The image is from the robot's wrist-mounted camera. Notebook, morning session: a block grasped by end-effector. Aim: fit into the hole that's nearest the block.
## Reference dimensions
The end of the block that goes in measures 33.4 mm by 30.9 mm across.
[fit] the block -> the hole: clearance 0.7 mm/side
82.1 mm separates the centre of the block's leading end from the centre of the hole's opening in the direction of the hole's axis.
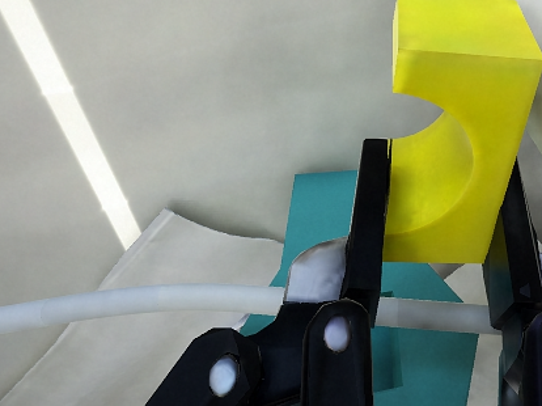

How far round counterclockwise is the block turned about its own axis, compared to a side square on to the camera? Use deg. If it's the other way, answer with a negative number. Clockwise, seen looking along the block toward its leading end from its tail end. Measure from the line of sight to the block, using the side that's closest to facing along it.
13
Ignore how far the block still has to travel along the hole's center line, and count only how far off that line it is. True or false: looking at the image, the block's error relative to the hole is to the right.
True
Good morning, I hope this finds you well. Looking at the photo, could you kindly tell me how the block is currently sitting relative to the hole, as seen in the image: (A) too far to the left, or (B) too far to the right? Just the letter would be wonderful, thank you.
B
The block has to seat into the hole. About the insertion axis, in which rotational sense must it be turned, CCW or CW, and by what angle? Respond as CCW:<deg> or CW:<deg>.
CCW:11
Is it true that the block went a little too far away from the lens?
No
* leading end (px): [429, 210]
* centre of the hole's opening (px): [359, 341]
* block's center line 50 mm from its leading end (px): [459, 60]
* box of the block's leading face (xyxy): [373, 164, 482, 265]
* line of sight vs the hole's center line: 27°
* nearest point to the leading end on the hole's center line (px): [379, 185]
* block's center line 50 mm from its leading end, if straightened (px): [459, 61]
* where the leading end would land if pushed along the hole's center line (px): [397, 365]
